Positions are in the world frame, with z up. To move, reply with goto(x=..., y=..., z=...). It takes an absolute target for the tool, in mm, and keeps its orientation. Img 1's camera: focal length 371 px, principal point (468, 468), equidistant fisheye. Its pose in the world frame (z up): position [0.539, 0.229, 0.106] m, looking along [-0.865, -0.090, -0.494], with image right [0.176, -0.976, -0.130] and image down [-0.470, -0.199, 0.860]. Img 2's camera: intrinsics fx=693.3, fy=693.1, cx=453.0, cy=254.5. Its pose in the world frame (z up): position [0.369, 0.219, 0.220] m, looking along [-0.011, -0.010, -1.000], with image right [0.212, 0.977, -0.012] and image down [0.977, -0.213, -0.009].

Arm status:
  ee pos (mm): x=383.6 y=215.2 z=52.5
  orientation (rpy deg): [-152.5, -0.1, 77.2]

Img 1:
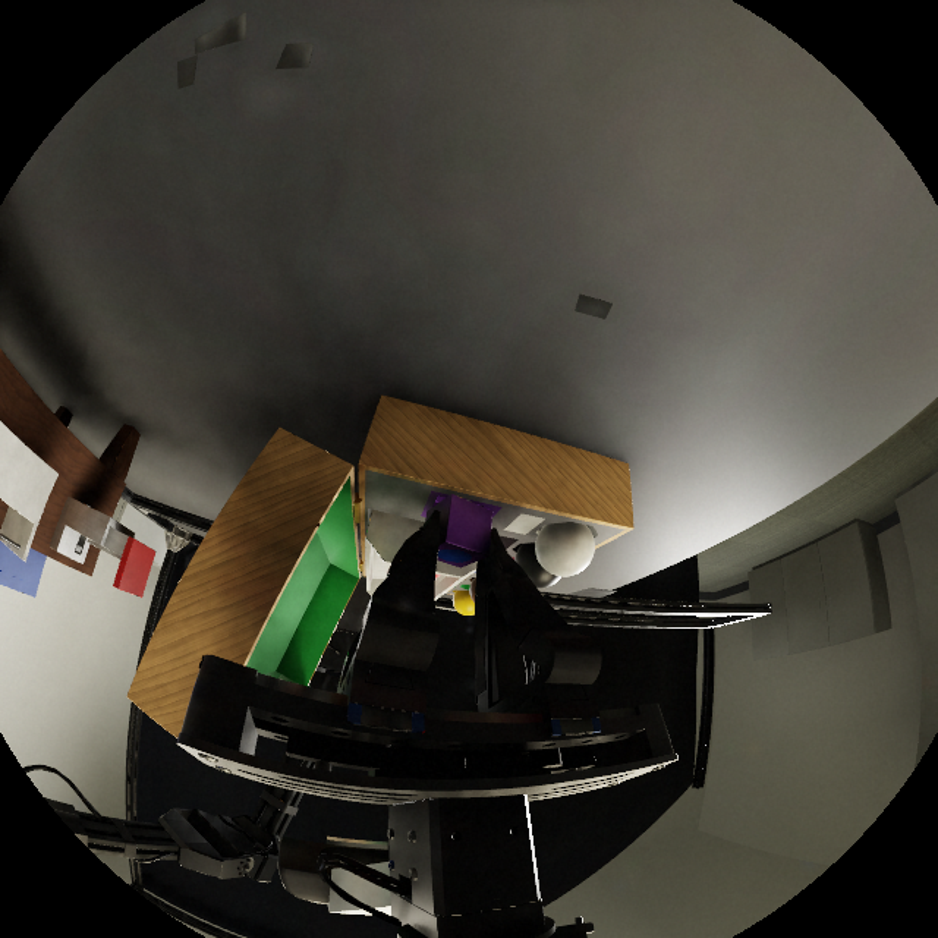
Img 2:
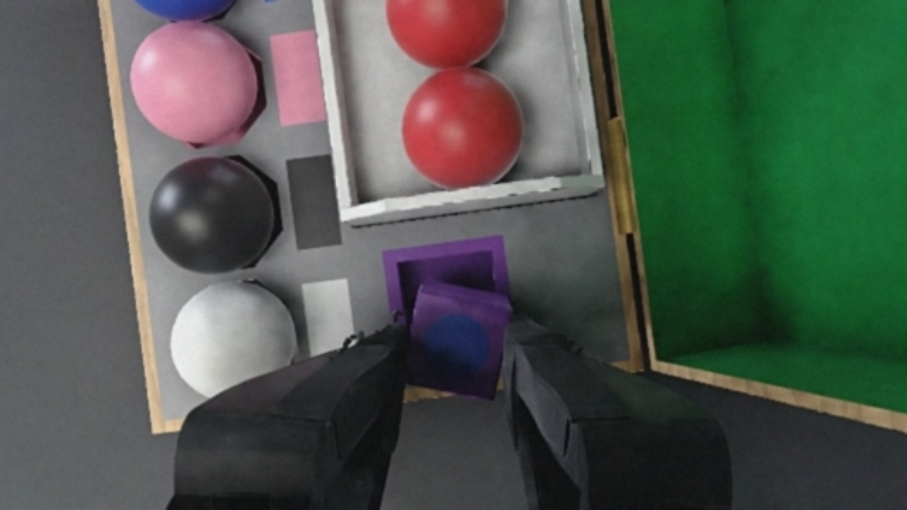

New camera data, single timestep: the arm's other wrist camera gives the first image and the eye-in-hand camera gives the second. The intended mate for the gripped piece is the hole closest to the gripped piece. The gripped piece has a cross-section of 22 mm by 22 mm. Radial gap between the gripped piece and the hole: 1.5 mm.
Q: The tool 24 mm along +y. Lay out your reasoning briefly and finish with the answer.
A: Now at x=383.6 y=215.2 z=52.5
Move by x=0.0 y=24.0 z=0.0
x: 383.6 + 0.0 = 383.6
y: 215.2 + 24.0 = 239.2
z: 52.5 + 0.0 = 52.5
Answer: goto(x=383.6, y=239.2, z=52.5)
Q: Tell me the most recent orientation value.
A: [-152.5, -0.1, 77.2]
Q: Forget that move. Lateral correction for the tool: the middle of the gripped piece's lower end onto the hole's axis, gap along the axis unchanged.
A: goto(x=377.1, y=214.6, z=52.5)
